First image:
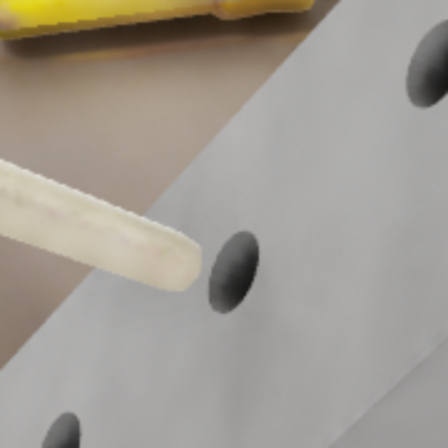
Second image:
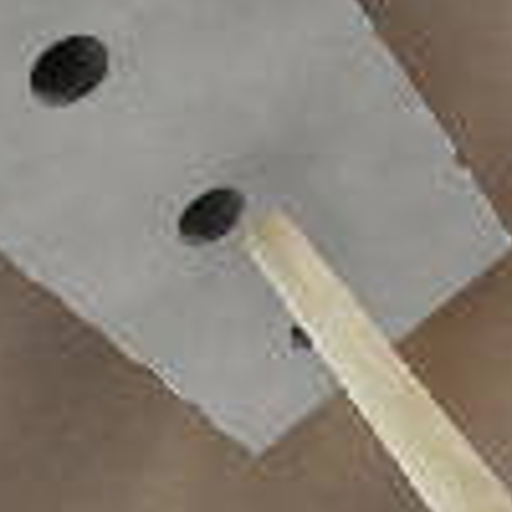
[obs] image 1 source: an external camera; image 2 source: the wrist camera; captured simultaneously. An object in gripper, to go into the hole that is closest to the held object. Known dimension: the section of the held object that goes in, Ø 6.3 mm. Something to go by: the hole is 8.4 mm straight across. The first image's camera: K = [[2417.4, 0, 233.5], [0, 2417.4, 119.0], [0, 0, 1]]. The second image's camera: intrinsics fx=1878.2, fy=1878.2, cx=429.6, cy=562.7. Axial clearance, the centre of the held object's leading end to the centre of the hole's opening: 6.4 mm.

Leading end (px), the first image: (194, 269)
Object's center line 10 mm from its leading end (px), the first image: (103, 235)
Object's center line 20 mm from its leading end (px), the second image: (356, 352)
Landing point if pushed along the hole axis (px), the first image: (250, 290)
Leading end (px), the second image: (260, 223)
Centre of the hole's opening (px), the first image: (233, 272)
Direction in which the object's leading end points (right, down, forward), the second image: [-0.54, -0.74, 0.40]
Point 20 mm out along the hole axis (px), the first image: (55, 205)
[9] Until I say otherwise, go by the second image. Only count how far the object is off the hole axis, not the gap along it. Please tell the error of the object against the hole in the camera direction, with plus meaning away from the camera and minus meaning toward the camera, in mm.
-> -2.4 mm
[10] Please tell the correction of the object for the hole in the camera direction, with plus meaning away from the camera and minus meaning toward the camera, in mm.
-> +2.4 mm
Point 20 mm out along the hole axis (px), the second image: (303, 340)
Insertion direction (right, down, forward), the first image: [0.82, 0.34, 0.47]
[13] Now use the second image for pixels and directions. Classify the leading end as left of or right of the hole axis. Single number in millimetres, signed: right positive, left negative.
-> 3.8
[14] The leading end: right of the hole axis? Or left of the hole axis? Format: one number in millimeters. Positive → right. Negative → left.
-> 3.8
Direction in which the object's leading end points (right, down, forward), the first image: [0.82, 0.34, 0.46]
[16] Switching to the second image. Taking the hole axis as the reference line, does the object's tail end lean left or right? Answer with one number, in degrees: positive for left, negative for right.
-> 0
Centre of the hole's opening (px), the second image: (211, 216)
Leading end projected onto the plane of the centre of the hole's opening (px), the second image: (230, 184)
